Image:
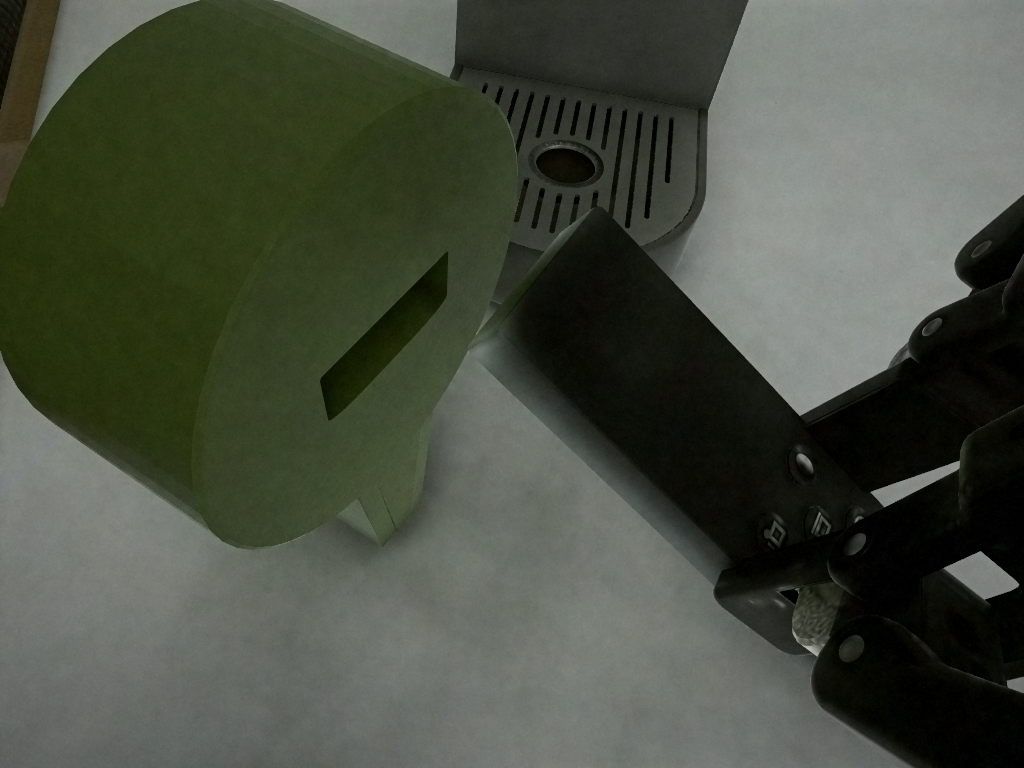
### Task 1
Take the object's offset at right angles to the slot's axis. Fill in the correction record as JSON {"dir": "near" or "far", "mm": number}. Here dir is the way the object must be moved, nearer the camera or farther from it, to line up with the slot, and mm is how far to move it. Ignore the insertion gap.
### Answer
{"dir": "near", "mm": 4.8}
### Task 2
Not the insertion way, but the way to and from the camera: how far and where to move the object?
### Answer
4.8 mm closer to the camera
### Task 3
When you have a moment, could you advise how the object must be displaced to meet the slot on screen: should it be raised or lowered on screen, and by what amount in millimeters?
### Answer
Lowered, 23.7 mm
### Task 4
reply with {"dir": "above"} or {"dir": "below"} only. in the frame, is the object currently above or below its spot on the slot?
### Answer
{"dir": "above"}
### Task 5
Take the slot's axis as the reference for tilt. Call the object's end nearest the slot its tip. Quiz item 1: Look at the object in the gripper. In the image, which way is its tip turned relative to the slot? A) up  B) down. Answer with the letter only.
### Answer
A
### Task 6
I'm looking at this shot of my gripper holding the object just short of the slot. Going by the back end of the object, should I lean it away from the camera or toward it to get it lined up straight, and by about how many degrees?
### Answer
Toward the camera, 26.1°
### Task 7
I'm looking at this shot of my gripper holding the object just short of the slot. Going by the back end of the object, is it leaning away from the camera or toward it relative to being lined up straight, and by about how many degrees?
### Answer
Away from the camera, 26.1°
